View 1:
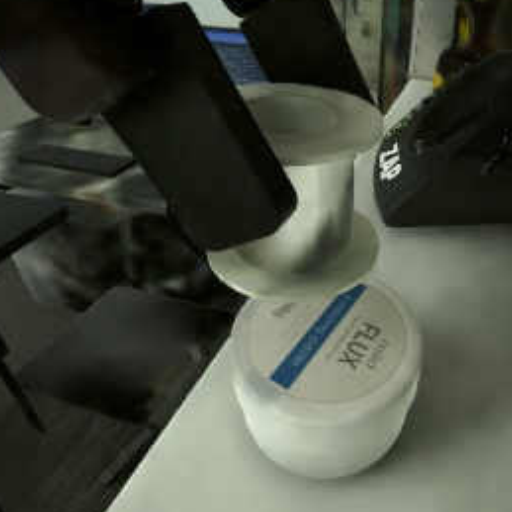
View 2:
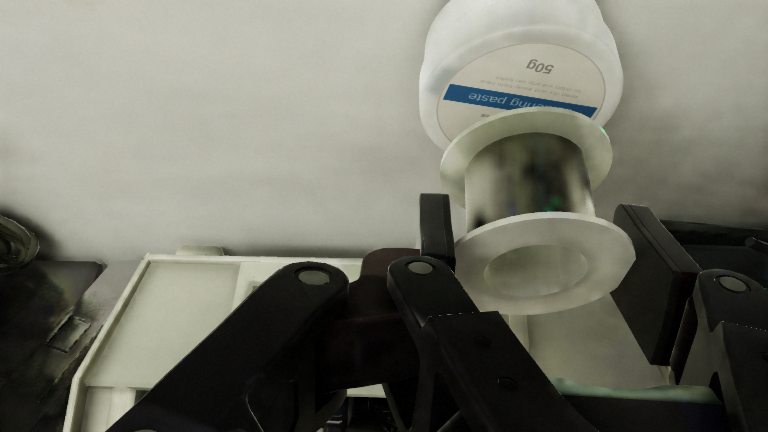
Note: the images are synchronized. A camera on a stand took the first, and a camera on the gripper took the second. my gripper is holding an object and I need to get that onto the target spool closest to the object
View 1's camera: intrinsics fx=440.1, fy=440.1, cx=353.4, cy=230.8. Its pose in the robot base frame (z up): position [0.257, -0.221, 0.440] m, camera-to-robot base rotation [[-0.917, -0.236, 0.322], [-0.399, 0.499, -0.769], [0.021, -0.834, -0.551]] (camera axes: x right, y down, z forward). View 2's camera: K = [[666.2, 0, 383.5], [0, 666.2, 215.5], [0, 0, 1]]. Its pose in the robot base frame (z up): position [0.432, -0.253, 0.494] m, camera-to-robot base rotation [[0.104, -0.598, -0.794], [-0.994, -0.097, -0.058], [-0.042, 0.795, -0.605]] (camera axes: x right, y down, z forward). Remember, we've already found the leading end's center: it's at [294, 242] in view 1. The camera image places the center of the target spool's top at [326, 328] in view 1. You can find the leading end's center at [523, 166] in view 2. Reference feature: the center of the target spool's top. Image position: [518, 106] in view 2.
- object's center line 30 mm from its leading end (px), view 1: [289, 127]
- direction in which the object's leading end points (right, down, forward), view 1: [-0.04, 0.83, 0.56]
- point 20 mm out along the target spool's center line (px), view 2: [524, 156]
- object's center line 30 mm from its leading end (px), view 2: [533, 263]
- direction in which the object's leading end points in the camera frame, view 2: [0.04, -0.81, 0.59]
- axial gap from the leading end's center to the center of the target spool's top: 30.2 mm
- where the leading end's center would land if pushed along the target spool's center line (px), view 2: [514, 87]
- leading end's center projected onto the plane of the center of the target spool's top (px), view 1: [299, 328]

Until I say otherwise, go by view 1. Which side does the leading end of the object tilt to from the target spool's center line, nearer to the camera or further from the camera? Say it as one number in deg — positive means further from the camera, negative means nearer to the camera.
+1

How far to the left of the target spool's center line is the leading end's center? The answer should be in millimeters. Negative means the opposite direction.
+7.7
